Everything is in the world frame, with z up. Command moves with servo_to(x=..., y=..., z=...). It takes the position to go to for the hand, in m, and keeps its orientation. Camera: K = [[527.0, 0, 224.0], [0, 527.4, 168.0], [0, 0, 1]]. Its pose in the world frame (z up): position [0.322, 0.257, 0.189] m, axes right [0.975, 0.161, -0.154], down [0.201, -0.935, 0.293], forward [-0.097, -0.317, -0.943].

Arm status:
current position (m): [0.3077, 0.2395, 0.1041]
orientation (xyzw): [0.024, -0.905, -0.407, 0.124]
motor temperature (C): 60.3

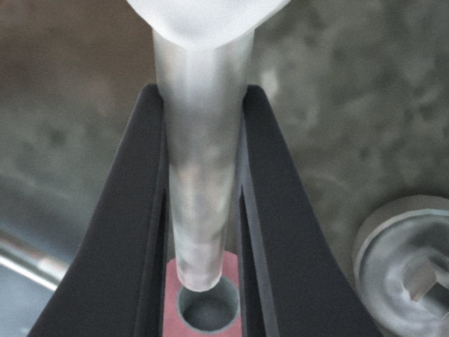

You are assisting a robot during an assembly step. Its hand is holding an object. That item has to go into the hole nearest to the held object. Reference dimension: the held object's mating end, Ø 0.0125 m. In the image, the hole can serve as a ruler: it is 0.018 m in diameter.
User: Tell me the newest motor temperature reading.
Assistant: 60.3 C
